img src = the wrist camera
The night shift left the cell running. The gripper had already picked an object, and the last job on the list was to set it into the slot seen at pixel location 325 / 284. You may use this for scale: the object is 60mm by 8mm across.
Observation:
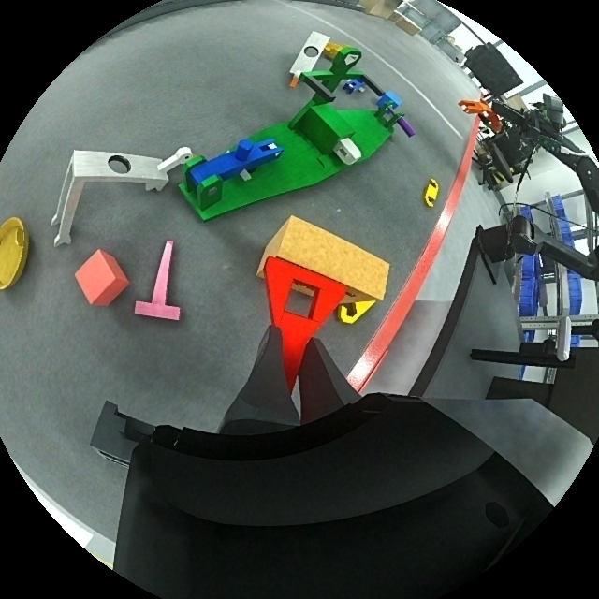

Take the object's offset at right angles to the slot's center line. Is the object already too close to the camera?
Yes
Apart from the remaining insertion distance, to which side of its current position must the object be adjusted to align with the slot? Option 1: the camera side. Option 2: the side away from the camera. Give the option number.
2
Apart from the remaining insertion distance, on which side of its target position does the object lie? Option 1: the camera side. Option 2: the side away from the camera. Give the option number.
1
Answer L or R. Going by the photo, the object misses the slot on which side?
L
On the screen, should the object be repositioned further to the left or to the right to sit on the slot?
It should be repositioned further to the right.
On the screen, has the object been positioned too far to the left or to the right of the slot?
It has been positioned too far to the left.
